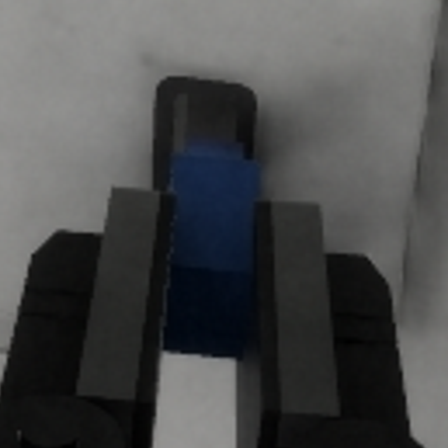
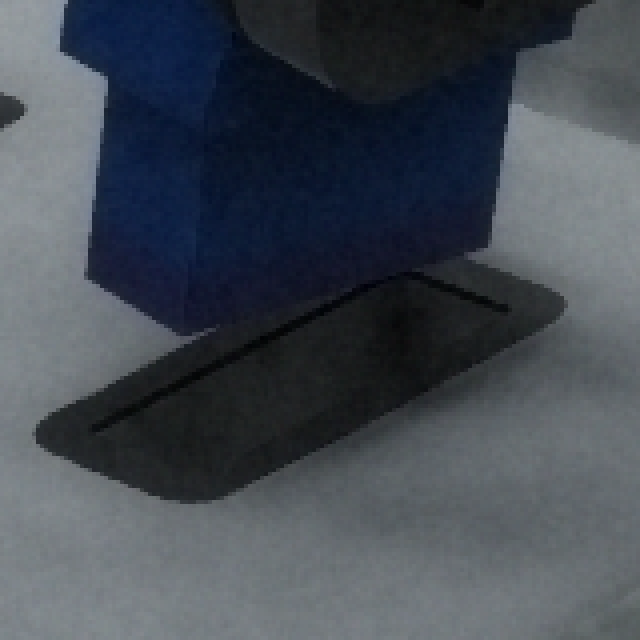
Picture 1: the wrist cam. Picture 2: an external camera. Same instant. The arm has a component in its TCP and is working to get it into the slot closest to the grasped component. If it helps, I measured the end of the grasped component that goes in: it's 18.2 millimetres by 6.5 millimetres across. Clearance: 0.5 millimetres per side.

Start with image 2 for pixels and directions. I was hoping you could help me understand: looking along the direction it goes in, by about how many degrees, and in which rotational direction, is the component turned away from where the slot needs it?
2° clockwise
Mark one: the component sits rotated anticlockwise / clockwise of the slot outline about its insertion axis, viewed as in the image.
clockwise
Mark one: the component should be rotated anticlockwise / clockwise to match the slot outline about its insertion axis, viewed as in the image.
anticlockwise
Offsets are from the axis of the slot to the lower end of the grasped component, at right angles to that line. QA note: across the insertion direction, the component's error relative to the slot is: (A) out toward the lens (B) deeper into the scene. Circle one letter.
A
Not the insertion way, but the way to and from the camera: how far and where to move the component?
2.6 mm farther from the camera
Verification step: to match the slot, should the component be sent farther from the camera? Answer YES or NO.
YES
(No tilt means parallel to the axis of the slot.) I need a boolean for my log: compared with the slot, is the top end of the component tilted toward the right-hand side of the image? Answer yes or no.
yes
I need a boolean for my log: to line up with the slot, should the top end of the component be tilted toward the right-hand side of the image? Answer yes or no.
no
